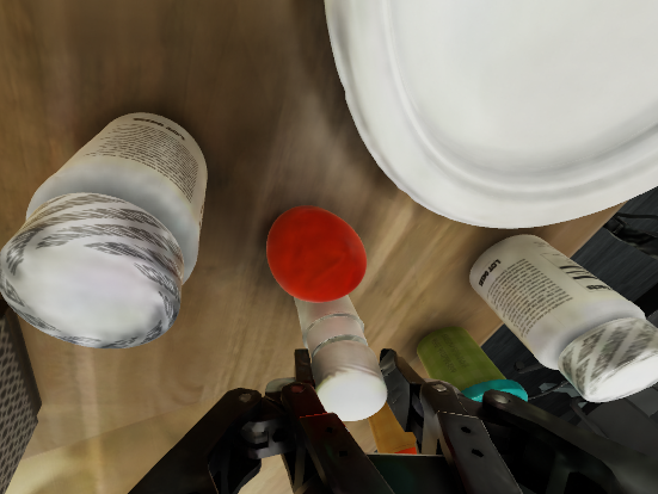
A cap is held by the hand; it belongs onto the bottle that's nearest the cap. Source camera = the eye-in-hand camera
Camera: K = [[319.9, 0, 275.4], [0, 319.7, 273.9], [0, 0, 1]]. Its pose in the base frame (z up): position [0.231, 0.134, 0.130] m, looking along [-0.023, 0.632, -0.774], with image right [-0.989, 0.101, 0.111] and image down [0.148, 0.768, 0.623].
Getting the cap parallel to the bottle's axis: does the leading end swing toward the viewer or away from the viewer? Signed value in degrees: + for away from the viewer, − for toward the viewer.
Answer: -11.1
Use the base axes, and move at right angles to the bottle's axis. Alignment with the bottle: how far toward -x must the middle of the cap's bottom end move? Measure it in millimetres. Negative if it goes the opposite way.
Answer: 0
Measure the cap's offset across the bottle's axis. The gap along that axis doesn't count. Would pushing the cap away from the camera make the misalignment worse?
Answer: Yes
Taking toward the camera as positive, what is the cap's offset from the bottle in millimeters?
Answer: -2 mm
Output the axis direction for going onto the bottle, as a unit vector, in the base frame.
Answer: [0.00, 0.00, -1.00]
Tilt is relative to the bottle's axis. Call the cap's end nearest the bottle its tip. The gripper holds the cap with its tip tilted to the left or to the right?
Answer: The tip is tilted to the right.
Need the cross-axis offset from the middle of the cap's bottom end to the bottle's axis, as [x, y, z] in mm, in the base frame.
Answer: [0.3, -1.6, 0.0]
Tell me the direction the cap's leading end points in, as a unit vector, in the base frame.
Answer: [-0.10, 0.18, -0.98]
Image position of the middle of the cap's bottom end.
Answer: (343, 365)
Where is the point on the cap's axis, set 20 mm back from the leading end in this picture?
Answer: (351, 399)
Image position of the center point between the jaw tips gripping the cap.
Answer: (341, 364)
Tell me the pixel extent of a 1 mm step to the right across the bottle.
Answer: 2.0
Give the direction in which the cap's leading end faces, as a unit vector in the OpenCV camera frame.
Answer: [0.01, -0.49, 0.87]
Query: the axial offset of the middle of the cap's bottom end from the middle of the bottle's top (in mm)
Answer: 6 mm
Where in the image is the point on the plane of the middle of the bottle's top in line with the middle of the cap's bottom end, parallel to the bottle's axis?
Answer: (340, 356)
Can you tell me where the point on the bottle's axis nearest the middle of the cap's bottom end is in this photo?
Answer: (343, 364)
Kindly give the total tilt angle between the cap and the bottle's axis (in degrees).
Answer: 11.6°
